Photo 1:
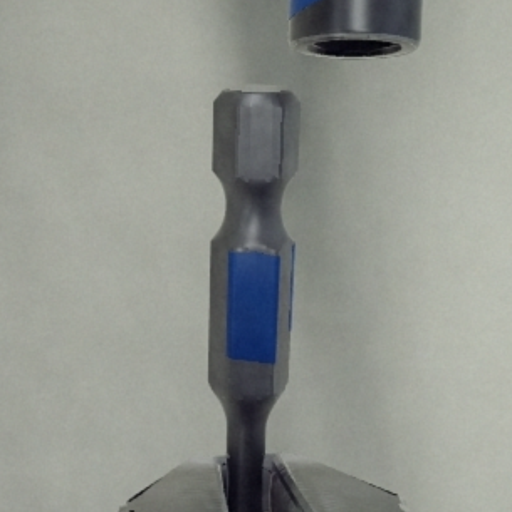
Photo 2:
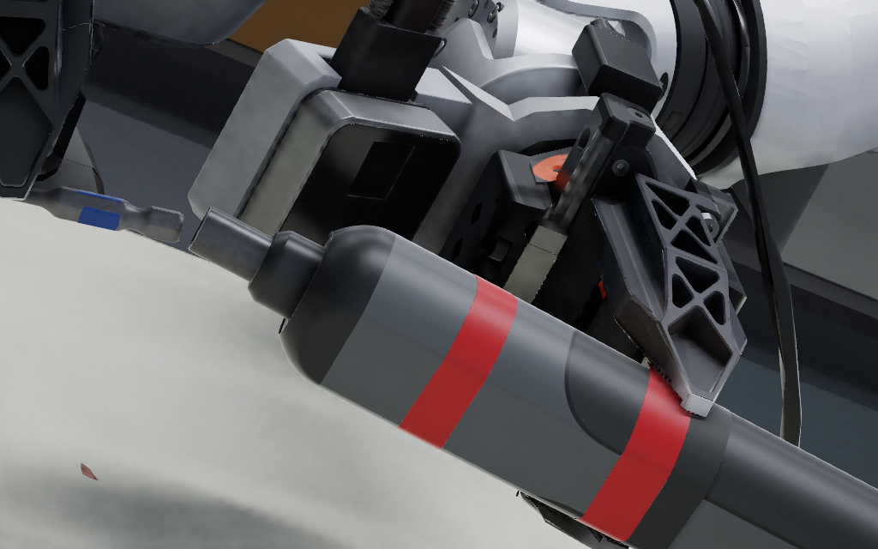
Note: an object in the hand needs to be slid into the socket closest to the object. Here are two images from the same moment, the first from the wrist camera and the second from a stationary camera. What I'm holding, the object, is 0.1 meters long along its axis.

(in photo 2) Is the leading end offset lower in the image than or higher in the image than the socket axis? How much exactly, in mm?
Lower, 1.8 mm
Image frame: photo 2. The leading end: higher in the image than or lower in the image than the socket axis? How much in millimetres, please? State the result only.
Lower, 1.8 mm
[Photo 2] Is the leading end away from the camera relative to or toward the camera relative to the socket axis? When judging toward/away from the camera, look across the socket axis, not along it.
Away
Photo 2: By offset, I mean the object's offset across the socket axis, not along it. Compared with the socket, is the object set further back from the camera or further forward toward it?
Further back
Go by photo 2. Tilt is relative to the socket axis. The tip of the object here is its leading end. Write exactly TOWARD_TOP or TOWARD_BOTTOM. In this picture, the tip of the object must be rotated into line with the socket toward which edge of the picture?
TOWARD_BOTTOM
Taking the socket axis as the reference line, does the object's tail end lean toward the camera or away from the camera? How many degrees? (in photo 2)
0°
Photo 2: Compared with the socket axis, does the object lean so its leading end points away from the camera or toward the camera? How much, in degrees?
0°
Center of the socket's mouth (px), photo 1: (354, 48)
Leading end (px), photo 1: (257, 88)
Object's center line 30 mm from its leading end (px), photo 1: (246, 429)
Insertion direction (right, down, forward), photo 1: [0.03, -1.00, -0.08]
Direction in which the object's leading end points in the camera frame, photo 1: [0.01, -0.94, -0.34]
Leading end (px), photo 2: (181, 228)
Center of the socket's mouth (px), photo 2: (199, 227)
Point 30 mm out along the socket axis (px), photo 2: (68, 159)
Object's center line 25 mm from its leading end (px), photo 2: (62, 202)
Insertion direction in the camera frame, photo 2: [0.88, 0.46, 0.10]
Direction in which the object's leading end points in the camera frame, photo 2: [0.97, 0.21, 0.10]
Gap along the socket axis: 2.9 mm
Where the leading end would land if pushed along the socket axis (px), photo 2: (194, 235)
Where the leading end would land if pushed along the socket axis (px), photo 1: (258, 51)
